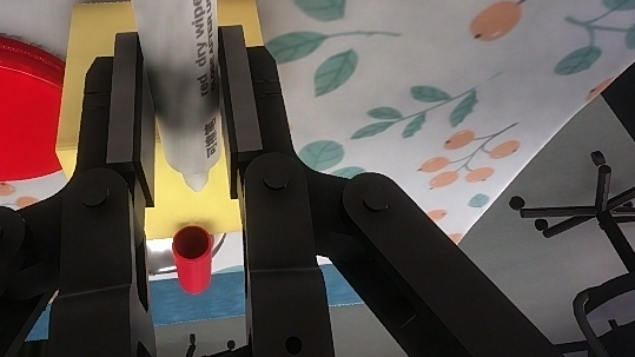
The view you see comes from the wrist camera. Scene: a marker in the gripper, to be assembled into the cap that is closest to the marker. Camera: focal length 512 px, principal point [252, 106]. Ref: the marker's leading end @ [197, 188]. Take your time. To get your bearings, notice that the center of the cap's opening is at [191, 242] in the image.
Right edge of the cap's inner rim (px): [208, 240]
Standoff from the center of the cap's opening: 34 mm
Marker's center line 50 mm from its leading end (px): [187, 102]

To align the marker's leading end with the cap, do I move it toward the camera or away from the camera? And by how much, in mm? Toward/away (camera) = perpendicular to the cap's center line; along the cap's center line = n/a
Toward, 4 mm

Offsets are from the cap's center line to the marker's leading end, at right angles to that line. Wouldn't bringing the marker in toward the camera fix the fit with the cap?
Yes
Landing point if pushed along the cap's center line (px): [200, 232]

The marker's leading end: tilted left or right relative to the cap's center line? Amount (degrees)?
Right, 2°

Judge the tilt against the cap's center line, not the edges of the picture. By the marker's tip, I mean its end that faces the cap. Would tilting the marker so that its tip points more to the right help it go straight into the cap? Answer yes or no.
no
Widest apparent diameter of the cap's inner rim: 34 px
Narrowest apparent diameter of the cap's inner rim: 32 px

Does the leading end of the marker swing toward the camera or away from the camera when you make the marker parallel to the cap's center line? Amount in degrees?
Toward, 3°

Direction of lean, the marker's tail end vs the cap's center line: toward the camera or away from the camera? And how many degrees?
Toward, 3°
